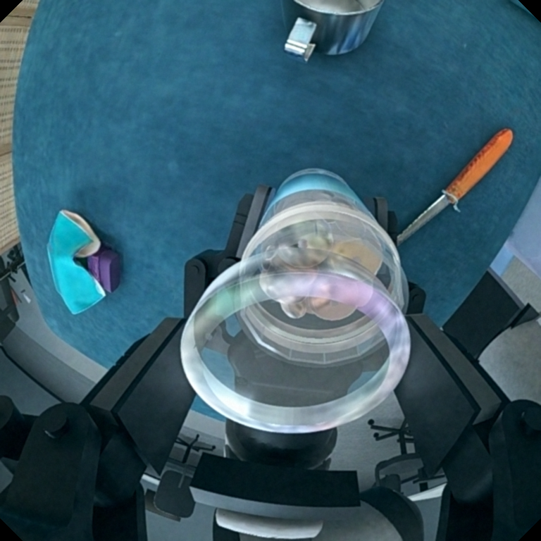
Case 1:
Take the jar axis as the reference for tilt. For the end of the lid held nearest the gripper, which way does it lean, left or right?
right

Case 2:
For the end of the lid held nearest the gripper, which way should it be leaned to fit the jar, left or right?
left

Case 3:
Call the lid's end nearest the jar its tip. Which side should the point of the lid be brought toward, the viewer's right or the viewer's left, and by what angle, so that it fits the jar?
The viewer's right, 5°

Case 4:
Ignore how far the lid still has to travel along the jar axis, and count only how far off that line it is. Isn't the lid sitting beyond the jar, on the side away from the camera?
Yes

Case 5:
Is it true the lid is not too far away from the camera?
No

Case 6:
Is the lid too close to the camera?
No.

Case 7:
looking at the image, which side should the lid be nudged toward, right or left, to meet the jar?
right

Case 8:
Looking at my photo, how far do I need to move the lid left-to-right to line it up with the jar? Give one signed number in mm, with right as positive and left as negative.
+7.7 mm

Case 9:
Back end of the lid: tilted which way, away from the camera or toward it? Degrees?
Toward the camera, 7°

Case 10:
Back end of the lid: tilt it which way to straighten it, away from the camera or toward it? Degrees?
Away from the camera, 7°
